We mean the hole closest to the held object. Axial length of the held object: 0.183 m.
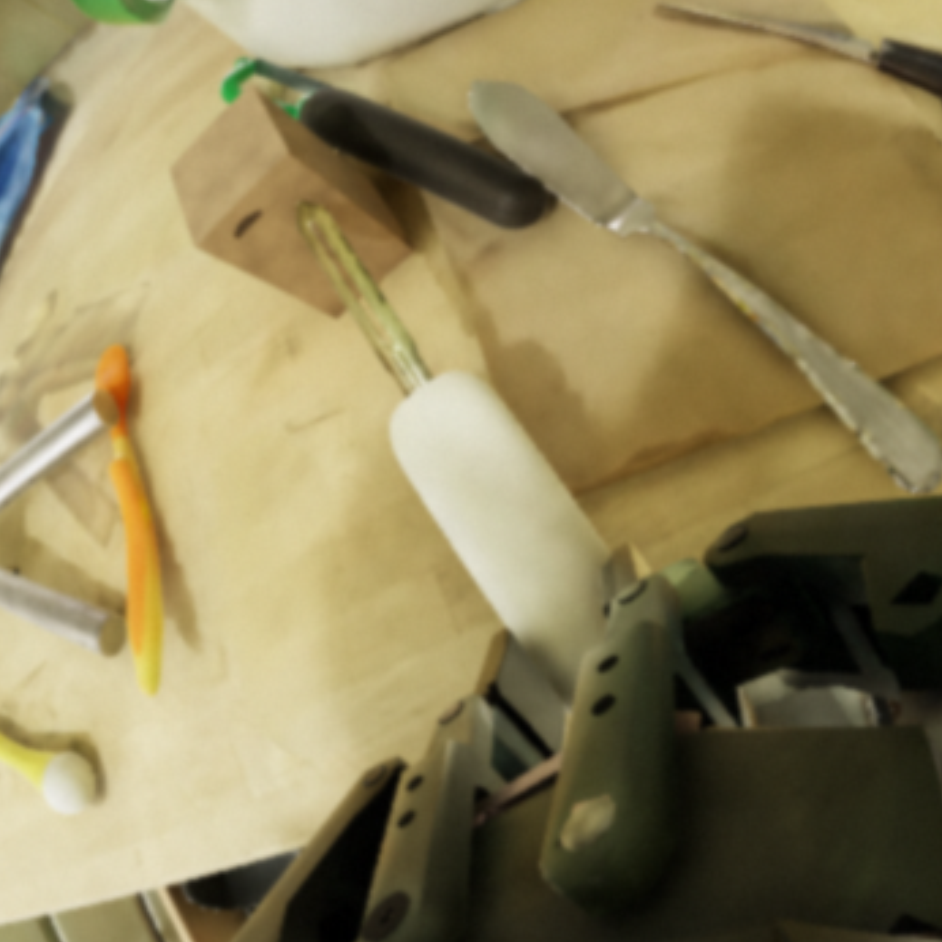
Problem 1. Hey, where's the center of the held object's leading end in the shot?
[298, 201]

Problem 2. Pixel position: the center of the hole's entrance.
[246, 223]

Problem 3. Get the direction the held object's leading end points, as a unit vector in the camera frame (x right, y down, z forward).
[-0.56, -0.83, -0.05]

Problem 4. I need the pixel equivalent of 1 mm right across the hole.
3.6

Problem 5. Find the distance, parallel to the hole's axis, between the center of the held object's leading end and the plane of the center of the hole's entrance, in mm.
3.5 mm

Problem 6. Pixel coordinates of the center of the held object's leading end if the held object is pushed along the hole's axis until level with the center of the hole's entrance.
[294, 195]

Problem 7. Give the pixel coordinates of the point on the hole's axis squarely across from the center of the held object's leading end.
[249, 230]

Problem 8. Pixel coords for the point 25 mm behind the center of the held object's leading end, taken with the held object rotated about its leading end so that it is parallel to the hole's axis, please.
[327, 255]

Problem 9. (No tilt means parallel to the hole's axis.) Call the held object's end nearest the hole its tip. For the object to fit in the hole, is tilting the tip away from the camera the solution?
Yes

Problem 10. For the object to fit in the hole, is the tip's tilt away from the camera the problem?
No

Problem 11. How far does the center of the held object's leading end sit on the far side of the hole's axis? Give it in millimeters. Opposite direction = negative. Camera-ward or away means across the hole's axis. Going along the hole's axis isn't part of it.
-1.0

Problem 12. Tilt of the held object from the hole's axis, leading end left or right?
Left

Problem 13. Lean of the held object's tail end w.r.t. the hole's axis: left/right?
Right

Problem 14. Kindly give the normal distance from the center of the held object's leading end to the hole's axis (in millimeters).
15.5

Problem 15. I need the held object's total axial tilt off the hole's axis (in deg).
12.0
